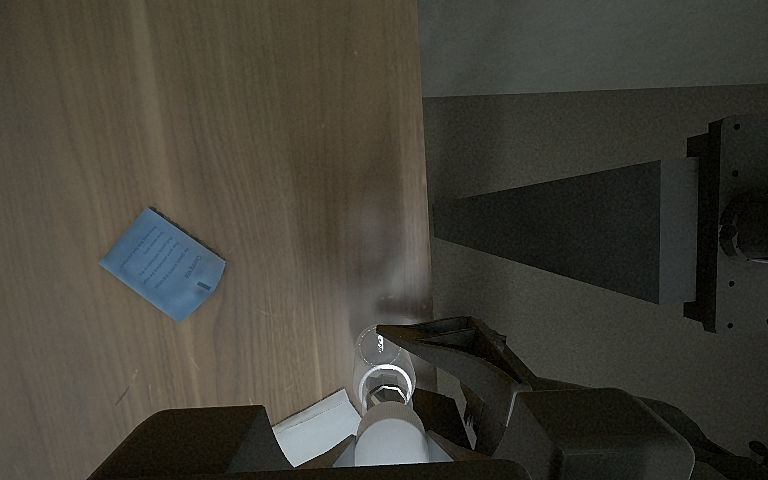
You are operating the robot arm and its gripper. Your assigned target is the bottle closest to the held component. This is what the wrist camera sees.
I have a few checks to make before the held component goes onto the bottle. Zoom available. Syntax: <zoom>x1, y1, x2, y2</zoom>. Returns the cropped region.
<zoom>330, 320, 490, 480</zoom>
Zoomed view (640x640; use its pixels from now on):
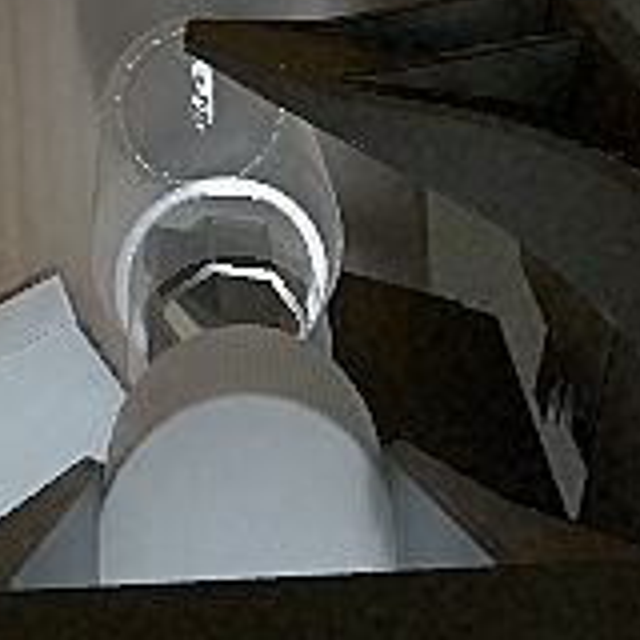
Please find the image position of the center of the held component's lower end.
(243, 473)
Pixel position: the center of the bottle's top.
(228, 340)
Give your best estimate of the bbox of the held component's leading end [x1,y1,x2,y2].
[105, 323, 382, 629]
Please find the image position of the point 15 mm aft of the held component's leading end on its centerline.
(247, 546)
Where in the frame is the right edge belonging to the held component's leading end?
(380, 455)
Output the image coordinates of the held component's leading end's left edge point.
(106, 491)
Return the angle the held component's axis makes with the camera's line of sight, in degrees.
28 degrees
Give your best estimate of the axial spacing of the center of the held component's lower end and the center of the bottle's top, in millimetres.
25 mm
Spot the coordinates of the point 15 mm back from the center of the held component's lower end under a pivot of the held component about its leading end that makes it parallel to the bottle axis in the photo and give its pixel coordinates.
(255, 577)
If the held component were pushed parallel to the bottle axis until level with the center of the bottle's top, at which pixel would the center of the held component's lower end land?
(228, 339)
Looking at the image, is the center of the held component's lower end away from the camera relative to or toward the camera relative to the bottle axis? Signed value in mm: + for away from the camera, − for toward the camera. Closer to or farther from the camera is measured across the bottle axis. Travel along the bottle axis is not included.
0
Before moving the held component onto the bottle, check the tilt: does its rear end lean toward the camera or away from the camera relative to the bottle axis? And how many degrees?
Toward, 14 degrees
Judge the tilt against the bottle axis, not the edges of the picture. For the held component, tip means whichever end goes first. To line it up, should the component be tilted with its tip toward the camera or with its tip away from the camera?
Tilt it 14° with its tip toward the camera.
